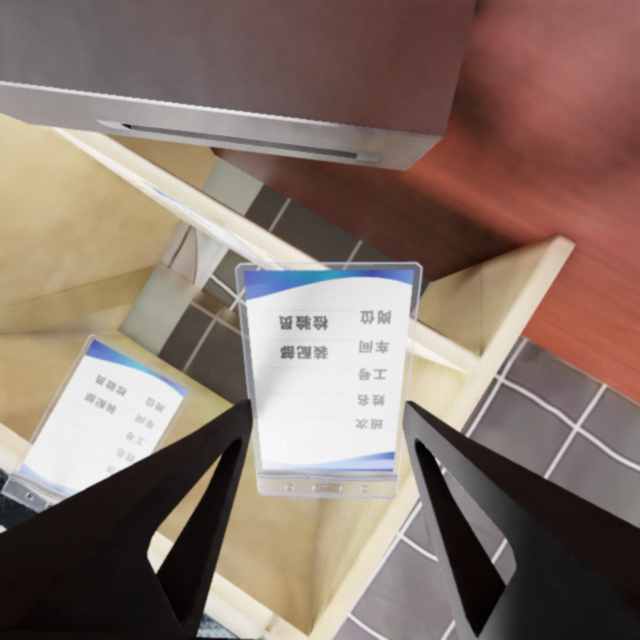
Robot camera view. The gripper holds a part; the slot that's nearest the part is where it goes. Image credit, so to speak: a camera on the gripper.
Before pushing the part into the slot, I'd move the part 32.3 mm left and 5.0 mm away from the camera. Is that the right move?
Not yet. Tilt the part's rear end 7° left and 3° away from the camera, pivoting on its leading end. Then make that move, and slide it straight in.
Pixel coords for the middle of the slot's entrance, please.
x=241, y=141
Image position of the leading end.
x=327, y=262
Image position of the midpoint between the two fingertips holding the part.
x=327, y=410
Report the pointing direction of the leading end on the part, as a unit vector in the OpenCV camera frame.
[-0.01, -0.96, -0.29]
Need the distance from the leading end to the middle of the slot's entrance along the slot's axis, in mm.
34.8 mm
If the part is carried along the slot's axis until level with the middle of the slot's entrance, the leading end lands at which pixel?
x=341, y=154
